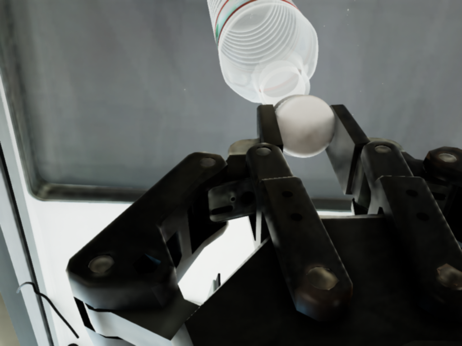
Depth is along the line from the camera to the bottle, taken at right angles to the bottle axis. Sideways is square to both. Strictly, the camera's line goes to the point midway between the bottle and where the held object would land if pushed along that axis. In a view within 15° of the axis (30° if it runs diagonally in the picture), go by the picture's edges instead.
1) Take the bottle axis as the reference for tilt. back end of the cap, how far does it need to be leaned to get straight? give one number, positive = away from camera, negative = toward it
+30°
